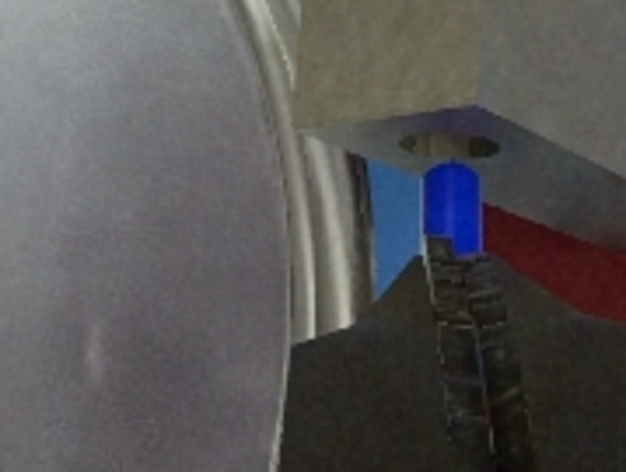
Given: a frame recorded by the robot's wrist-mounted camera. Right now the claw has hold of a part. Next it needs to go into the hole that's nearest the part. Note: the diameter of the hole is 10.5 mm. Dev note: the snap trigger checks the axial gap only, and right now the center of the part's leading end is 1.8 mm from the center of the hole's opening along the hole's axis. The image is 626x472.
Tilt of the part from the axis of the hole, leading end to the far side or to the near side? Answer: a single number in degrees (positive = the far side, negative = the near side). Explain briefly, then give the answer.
Leading end at (450, 168)
10 mm back along its center line: (451, 260)
If it were straight, that would be at (445, 264)
The difference has a component of 2.8 px to the near side
At about 1.66 px/mm, that's 2.8 / 1.66 = 1.7 mm
Its back end leans asin(1.7 / 10) = 10° that way, so its leading end points to the far side
Answer: 10
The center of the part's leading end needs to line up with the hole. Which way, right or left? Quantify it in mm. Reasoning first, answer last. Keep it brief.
Leading end at (450, 168), hole at (449, 146)
Gap along the axis ≈ 1.8 mm
Pushed straight in, it lands at (451, 151)
Its miss has a component of 1.6 px right
Scale that way ≈ 9.74 px/mm
Offset = 1.6 / 9.74 = 0.2 mm
Answer: Left, 0.2 mm
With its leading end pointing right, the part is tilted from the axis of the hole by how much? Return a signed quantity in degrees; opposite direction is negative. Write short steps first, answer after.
Leading end at (450, 168)
10 mm back along its center line: (451, 260)
If it were straight, that would be at (445, 264)
The difference has a component of 6.0 px right
At about 9.89 px/mm, that's 6.0 / 9.89 = 0.6 mm
Its back end leans asin(0.6 / 10) = 3° that way, so its leading end points left
Answer: -3
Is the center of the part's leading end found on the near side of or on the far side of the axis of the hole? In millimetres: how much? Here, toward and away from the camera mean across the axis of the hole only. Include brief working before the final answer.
Leading end at (450, 168), hole at (449, 146)
Gap along the axis ≈ 1.8 mm
Pushed straight in, it lands at (451, 151)
Its miss has a component of 5.4 px to the far side
Scale that way ≈ 2.44 px/mm
Offset = 5.4 / 2.44 = 2.2 mm
Answer: Far side, 2.2 mm
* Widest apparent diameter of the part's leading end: 58 px
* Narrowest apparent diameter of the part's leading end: 23 px
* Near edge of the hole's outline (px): (450, 132)
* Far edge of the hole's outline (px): (449, 159)
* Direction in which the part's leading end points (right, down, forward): [0.01, -0.94, 0.33]
